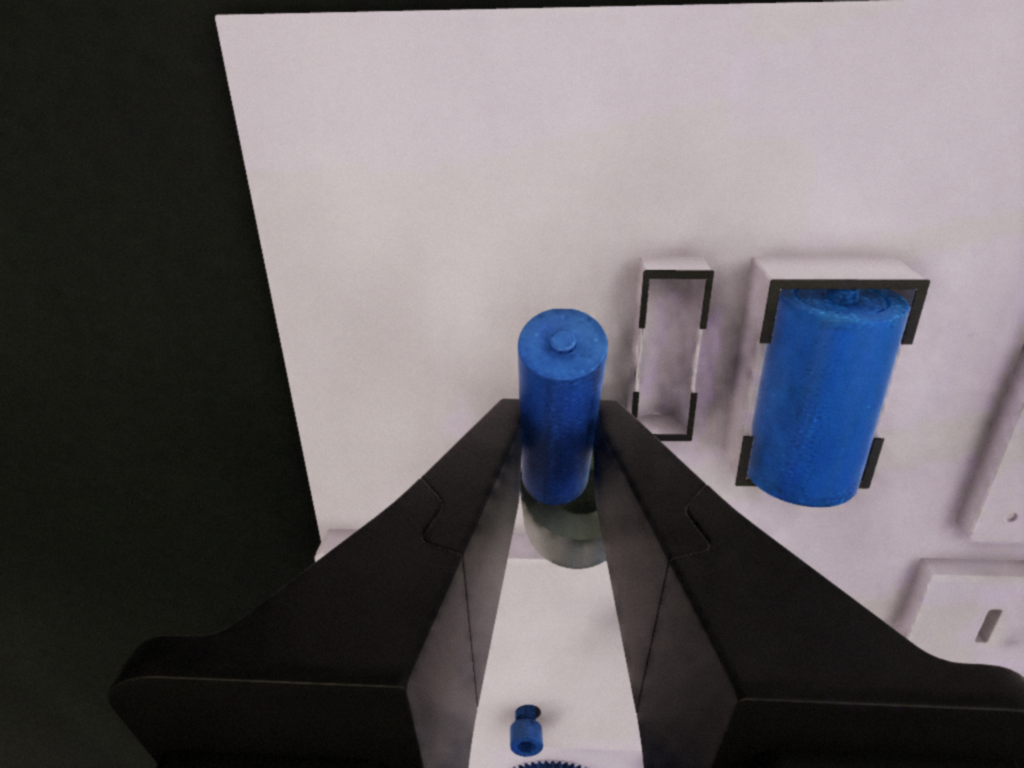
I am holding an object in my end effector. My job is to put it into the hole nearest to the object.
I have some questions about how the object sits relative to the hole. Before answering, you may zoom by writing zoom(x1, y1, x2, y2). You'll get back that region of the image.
zoom(460, 370, 670, 580)
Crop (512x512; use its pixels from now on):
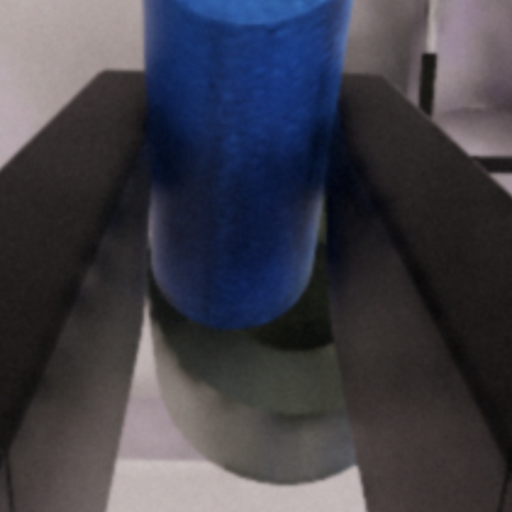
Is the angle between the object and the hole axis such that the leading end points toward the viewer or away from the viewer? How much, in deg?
toward, 6°
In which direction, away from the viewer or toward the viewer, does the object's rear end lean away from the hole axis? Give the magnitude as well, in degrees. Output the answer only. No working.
away, 6°
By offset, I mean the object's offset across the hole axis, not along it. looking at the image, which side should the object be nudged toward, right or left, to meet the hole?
right
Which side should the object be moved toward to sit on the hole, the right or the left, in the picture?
right
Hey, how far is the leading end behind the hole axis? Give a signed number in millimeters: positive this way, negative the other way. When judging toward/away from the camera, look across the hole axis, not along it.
-0.9
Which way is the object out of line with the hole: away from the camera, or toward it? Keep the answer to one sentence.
It is out of line toward the camera.
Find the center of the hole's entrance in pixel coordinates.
(292, 269)
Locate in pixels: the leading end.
(231, 258)
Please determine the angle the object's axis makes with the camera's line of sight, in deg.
25°
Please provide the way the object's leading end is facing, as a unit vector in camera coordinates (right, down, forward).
[0.03, 0.55, 0.84]
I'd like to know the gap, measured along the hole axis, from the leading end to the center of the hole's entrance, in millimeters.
4.1 mm
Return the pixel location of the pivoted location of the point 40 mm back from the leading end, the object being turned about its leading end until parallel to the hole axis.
(235, 66)
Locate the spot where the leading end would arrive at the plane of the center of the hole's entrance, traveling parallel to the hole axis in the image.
(231, 273)
